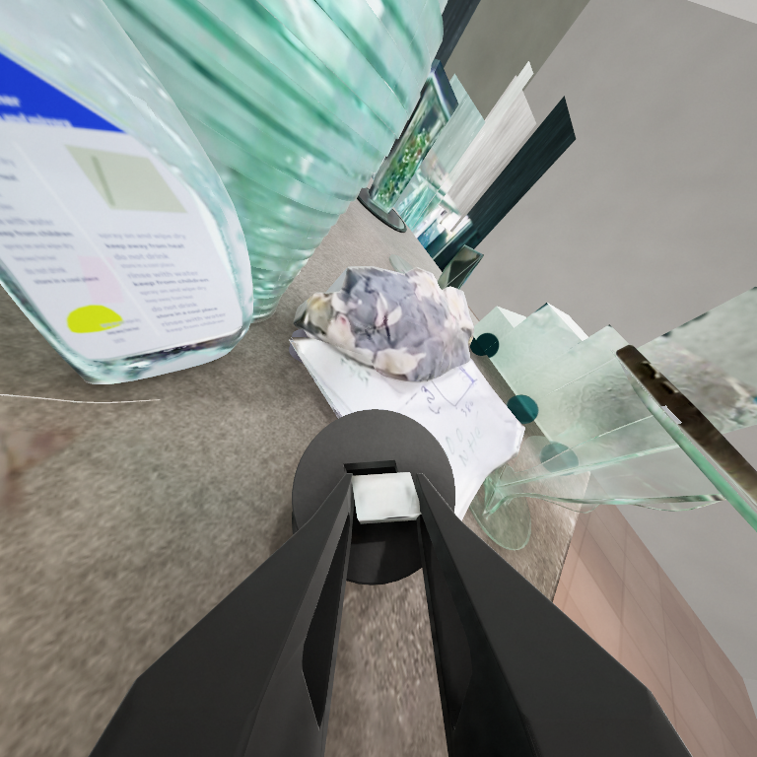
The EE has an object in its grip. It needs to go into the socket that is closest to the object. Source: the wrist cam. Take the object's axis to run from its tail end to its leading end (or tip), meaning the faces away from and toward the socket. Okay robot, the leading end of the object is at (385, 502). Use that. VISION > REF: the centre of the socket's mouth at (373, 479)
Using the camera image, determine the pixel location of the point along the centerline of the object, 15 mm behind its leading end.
(385, 495)
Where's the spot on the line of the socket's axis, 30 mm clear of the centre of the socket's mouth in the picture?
(368, 459)
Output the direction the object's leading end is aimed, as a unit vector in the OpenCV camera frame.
[0.01, 0.60, 0.80]
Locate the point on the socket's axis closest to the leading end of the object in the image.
(373, 479)
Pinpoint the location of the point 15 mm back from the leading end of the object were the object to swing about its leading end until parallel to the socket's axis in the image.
(384, 495)
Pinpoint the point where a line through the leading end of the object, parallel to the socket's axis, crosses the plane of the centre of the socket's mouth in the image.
(385, 502)
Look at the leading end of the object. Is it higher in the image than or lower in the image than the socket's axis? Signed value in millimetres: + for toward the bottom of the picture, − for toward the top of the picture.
9.9
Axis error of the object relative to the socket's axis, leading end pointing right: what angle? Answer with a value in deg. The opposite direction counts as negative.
-1
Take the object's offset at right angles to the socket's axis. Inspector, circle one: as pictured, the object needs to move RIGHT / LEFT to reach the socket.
Left
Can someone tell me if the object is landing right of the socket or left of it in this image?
It's landing right of it.
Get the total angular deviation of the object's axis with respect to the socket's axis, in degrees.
2°
